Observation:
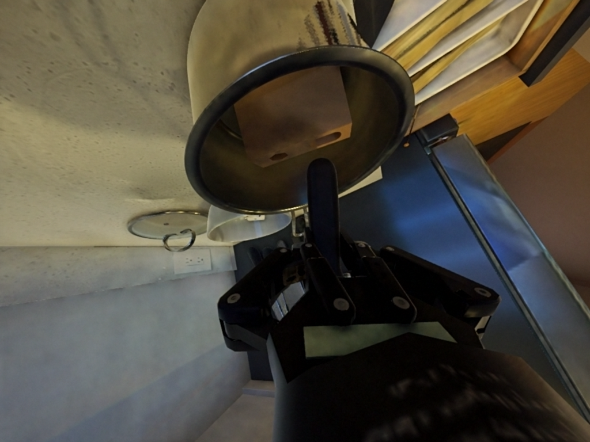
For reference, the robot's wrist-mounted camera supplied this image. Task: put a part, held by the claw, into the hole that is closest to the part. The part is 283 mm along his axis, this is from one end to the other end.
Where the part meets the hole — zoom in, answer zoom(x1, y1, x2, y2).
zoom(230, 90, 400, 260)
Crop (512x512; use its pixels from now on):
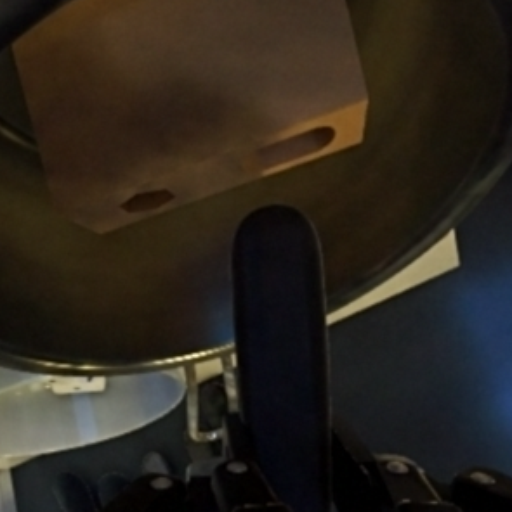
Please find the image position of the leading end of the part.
[271, 209]
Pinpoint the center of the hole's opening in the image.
[288, 150]
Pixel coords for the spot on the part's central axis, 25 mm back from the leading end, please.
[276, 280]
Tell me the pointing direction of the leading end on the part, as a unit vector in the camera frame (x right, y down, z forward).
[-0.04, -0.99, 0.15]
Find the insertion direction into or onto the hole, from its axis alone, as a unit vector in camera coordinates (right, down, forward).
[-0.25, -0.97, -0.05]
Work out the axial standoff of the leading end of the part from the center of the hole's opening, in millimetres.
16
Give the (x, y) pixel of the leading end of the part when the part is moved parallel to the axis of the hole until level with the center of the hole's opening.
[260, 162]
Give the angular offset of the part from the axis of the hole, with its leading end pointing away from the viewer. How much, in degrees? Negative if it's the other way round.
+14
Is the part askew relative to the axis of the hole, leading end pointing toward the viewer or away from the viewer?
Away
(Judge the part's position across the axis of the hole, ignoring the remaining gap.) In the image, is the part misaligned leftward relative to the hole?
Yes
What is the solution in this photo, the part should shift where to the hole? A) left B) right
B
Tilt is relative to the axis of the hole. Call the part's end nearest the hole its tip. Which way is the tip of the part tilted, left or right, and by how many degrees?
Right, 9 degrees
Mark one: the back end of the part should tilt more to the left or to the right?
right
